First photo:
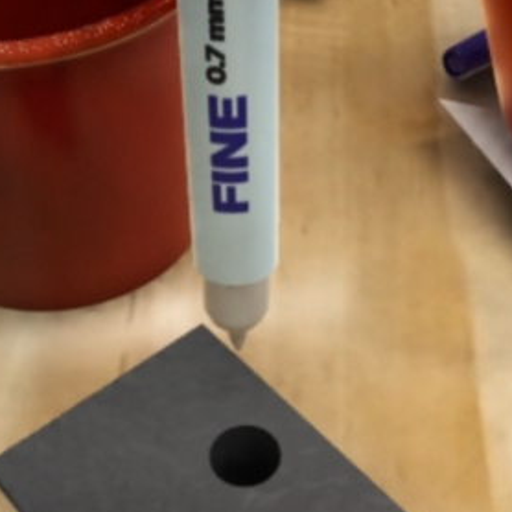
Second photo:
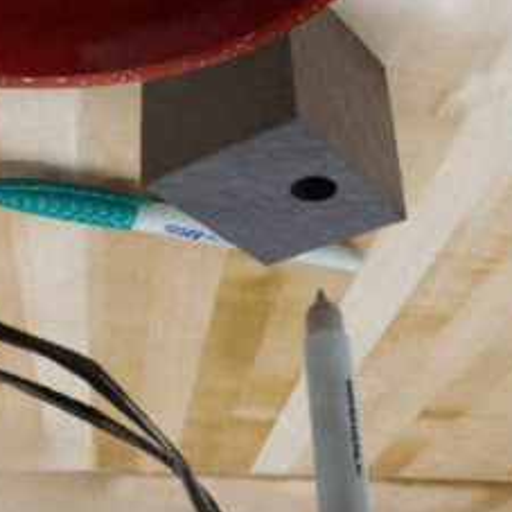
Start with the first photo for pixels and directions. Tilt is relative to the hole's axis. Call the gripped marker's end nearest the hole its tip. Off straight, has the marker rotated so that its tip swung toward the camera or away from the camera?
Toward the camera
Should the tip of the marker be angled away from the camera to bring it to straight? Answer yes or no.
yes
